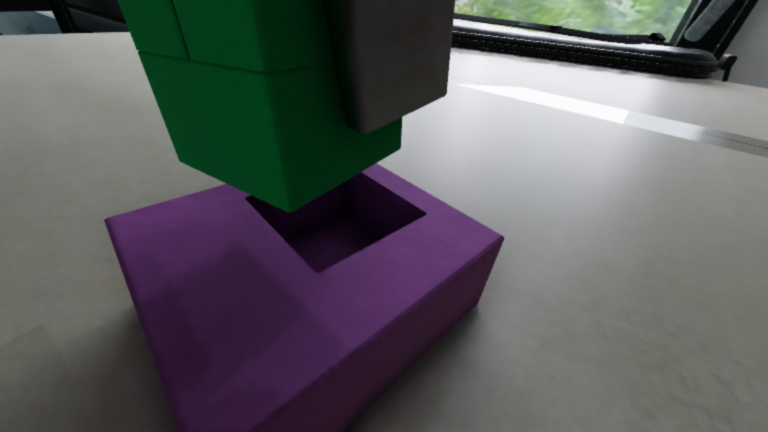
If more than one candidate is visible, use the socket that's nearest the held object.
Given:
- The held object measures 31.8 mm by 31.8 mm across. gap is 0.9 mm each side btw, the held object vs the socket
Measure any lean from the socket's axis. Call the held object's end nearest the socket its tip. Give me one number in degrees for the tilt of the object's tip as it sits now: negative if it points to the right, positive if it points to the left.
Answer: -3°
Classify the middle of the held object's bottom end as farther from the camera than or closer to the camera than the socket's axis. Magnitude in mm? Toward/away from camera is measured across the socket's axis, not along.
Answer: closer, 5.0 mm
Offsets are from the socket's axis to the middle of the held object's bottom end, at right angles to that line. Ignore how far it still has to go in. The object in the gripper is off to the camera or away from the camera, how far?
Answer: To the camera, 5.0 mm.
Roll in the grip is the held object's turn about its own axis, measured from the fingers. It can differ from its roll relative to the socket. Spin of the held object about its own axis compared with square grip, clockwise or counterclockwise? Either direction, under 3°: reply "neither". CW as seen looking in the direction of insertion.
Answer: counterclockwise
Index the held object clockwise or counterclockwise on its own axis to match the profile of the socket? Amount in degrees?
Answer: clockwise, 13°
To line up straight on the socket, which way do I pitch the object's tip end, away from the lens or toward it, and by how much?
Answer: Away from the lens, 3°
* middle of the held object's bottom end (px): (296, 154)
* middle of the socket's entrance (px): (336, 205)
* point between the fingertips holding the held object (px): (326, 79)
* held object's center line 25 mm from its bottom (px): (274, 9)
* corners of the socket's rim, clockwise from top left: (243, 197), (348, 164), (428, 213), (316, 273)
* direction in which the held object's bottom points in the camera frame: [-0.02, 0.83, 0.56]
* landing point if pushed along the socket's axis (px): (302, 219)
